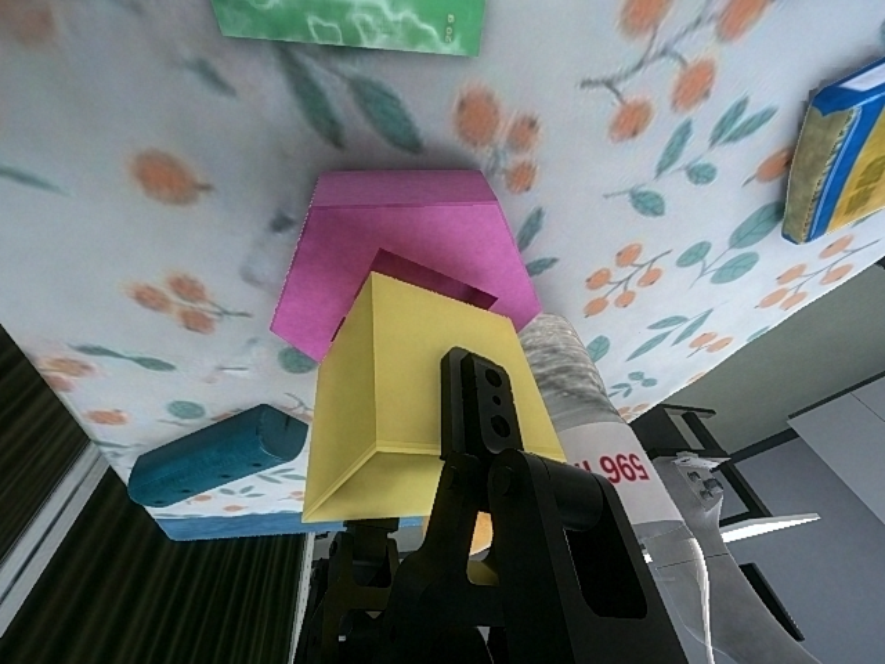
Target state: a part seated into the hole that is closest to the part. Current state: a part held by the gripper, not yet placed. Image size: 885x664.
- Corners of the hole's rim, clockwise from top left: (380, 246), (498, 298), (434, 368), (330, 341)
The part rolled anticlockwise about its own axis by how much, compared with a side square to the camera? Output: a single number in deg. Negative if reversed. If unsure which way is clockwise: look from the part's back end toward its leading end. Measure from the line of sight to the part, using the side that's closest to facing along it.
-32
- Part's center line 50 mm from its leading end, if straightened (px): (422, 440)
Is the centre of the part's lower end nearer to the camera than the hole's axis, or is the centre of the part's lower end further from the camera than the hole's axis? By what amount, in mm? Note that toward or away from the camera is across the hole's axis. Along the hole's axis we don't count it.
Nearer, 9 mm
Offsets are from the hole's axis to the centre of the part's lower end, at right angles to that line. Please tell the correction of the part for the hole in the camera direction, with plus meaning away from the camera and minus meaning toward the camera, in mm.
+9 mm
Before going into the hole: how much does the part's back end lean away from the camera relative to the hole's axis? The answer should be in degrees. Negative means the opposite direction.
3
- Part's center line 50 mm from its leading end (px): (424, 442)
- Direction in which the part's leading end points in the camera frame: [-0.15, -0.76, 0.63]
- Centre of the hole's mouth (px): (413, 320)
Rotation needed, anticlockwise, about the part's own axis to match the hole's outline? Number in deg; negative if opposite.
0
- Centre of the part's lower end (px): (412, 344)
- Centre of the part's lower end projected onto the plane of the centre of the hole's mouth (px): (409, 308)
